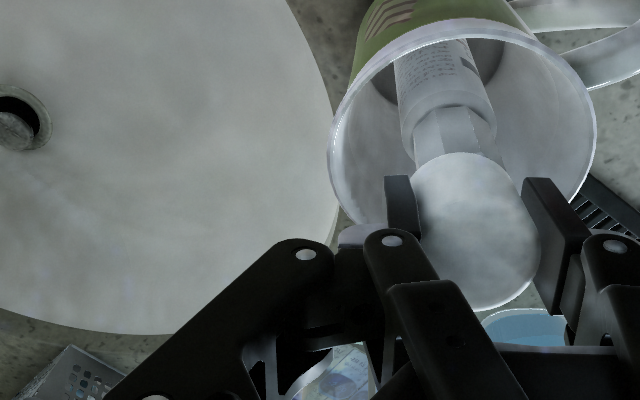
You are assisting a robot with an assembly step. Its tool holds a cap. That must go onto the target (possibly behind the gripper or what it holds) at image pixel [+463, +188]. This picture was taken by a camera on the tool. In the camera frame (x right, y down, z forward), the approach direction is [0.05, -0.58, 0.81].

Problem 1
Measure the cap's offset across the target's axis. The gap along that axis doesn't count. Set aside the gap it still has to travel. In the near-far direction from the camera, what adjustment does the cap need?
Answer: Move it farther from the camera.

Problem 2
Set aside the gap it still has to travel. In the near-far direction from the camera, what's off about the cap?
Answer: It's too near the camera.

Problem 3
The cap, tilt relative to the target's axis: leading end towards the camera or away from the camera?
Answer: Away

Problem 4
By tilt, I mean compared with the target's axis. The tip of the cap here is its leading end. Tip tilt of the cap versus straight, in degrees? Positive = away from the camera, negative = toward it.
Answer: +11.9°

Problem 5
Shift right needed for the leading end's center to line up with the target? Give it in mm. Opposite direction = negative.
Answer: 3.0

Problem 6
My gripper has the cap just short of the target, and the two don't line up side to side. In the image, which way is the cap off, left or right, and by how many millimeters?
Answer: Left, 3.0 mm

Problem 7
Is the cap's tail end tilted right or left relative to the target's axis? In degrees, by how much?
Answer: Right, 2.8°
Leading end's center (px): (456, 203)
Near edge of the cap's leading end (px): (443, 152)
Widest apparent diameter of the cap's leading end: 115 px
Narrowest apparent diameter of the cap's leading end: 101 px
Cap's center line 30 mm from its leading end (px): (473, 251)
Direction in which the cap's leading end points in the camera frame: [0.07, -0.40, 0.91]
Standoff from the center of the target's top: 14.2 mm
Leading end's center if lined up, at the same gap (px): (470, 215)
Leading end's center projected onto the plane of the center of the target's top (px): (450, 177)
